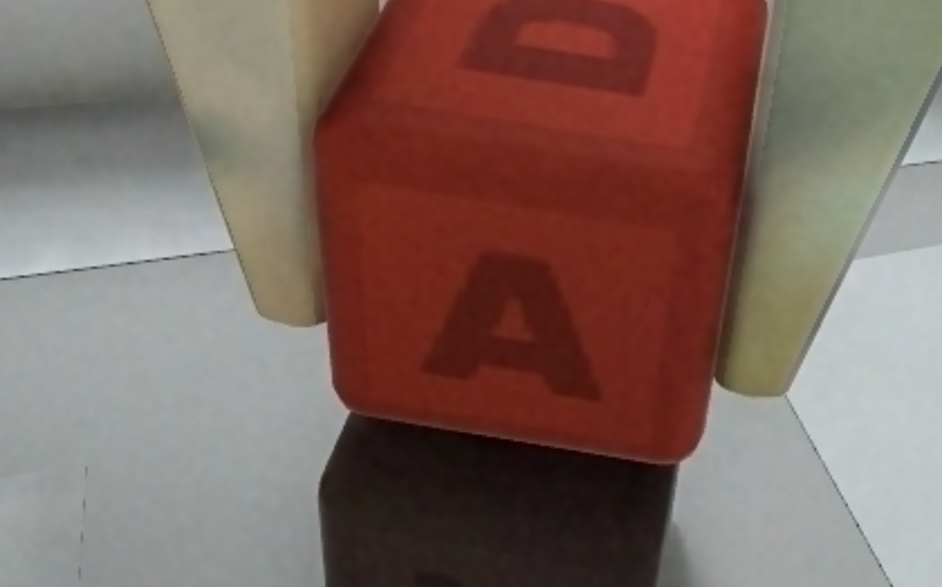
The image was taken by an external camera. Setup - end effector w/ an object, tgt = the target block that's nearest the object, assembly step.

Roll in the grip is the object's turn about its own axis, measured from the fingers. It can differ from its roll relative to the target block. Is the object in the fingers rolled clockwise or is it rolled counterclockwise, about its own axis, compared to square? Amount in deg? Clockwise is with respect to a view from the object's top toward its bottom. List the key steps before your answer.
Across its bottom, its midline runs from (388, 297) to (709, 349)
Square in the fingers, that would run from (388, 298) to (710, 348)
So it's rolled about 0°
Answer: 0°

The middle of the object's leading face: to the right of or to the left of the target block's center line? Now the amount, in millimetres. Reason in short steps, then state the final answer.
Bottom at (548, 323), target block at (523, 386)
Gap along the axis ≈ 9.0 mm
Pushed straight on, it lands at (544, 386)
Its miss has a component of 20.9 px right
Scale that way ≈ 9.62 px/mm
Offset = 20.9 / 9.62 = 2.2 mm
Answer: 2.2 mm right

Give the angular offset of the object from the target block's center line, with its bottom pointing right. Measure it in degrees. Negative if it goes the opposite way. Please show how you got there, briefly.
Bottom at (548, 323)
30 mm back along its center line: (560, 80)
If it were straight, that would be at (563, 76)
The difference has a component of 2.9 px left
At about 11.5 px/mm, that's 2.9 / 11.5 = 0.3 mm
Its top leans asin(0.3 / 30) = 1° that way, so its bottom points right
Answer: +1

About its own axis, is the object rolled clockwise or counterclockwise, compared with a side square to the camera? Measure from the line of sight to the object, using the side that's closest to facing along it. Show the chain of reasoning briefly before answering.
Across its bottom, its midline runs from (388, 297) to (709, 349)
Square to the camera, that would run from (382, 317) to (710, 329)
So it's rolled about 10° clockwise
Answer: Clockwise

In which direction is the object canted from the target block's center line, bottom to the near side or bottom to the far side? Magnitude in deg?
1° to the far side

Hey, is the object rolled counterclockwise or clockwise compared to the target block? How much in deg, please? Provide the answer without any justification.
0°
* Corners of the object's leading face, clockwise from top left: (433, 196), (726, 243), (689, 479), (333, 420)
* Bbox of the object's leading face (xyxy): [333, 196, 726, 479]
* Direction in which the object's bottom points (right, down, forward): [-0.10, 0.79, 0.61]
